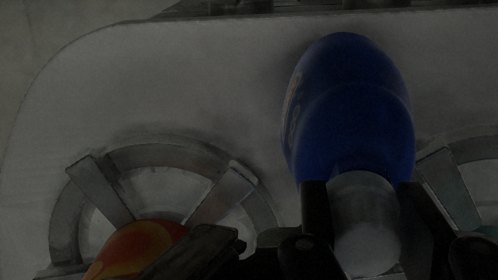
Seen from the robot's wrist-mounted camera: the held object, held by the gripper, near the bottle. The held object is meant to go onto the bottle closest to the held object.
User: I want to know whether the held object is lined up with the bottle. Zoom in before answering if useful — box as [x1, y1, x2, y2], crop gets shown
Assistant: [280, 120, 440, 280]
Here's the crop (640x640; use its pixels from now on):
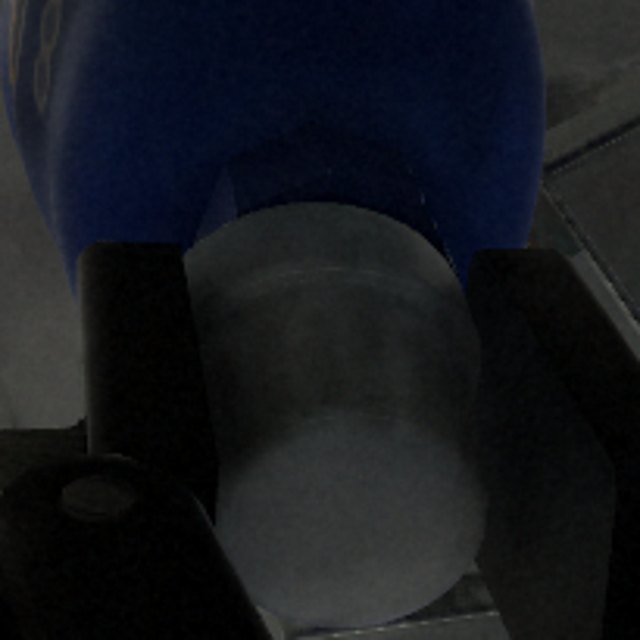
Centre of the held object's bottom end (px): (305, 337)
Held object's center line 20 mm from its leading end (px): (342, 495)
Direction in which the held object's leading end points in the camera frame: [0.04, -0.45, 0.89]
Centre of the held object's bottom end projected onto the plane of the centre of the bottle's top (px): (302, 321)
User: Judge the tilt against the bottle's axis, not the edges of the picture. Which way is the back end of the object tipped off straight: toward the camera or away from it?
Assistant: The back end is tipped away from the camera.
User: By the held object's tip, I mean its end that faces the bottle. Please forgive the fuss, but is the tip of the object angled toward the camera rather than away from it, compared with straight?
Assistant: Yes
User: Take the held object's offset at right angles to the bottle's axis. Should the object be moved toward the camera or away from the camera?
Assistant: toward the camera
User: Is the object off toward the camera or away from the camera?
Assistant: away from the camera
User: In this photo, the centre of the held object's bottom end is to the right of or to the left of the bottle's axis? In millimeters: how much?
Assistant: Left, 2.7 mm
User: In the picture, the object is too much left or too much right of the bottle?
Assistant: Too much left
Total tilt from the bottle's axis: 8°
